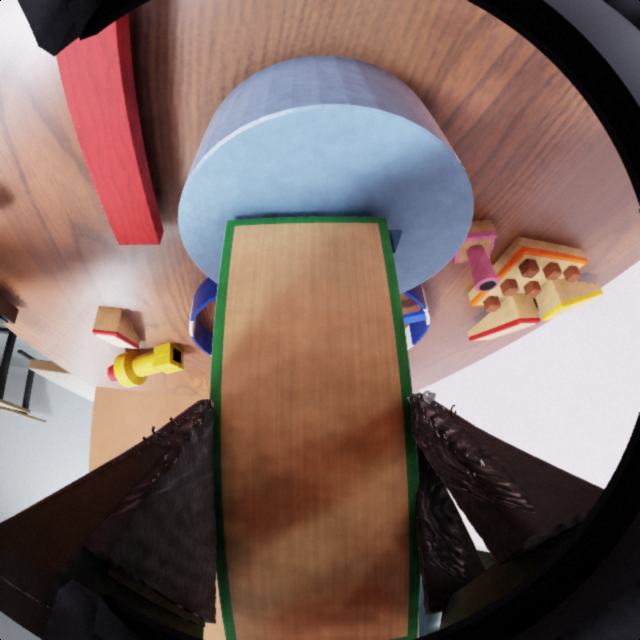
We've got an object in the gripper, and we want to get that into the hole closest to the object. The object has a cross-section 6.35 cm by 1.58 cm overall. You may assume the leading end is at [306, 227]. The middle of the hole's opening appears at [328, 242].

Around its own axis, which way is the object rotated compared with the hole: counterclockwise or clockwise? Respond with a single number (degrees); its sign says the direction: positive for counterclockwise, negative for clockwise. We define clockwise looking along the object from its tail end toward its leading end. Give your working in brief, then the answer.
Across its leading end, its midline runs from [229, 230] to [382, 227]
Matched to the hole, that would run from [230, 231] to [382, 226]
So it's rolled about 1° clockwise
Final answer: -1
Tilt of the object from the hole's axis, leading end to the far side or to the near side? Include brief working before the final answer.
If it were straight, the object would be seen about 47° from end-on
It's seen about 52° from end-on
Its tail end leans 52 - 47 = 5° to the far side, so its leading end points to the near side
Final answer: near side
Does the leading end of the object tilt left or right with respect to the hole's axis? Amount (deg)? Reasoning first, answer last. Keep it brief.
Leading end at [306, 227]
50 mm back along its center line: [309, 346]
If it were straight, that would be at [310, 342]
The difference has a component of 1.6 px left
At about 3.0 px/mm, that's 1.6 / 3.0 = 0.5 mm
Its tail end leans asin(0.5 / 50) = 1° that way, so its leading end points right
Final answer: 1° right
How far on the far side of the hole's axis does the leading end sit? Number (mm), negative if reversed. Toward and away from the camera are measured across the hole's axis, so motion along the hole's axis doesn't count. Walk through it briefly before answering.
Leading end at [306, 227], hole at [328, 242]
Gap along the axis ≈ 2.6 mm
Pushed straight in, it lands at [306, 222]
Its miss has a component of 21.3 px to the near side
Scale that way ≈ 1.52 px/mm
Offset = 21.3 / 1.52 = 14.0 mm
Final answer: -14.0
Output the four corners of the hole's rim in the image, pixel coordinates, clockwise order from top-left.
[253, 233], [402, 229], [394, 253], [259, 257]
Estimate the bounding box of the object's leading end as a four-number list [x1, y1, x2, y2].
[225, 215, 386, 241]
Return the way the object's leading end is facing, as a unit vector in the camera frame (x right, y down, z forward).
[-0.04, -0.93, 0.36]
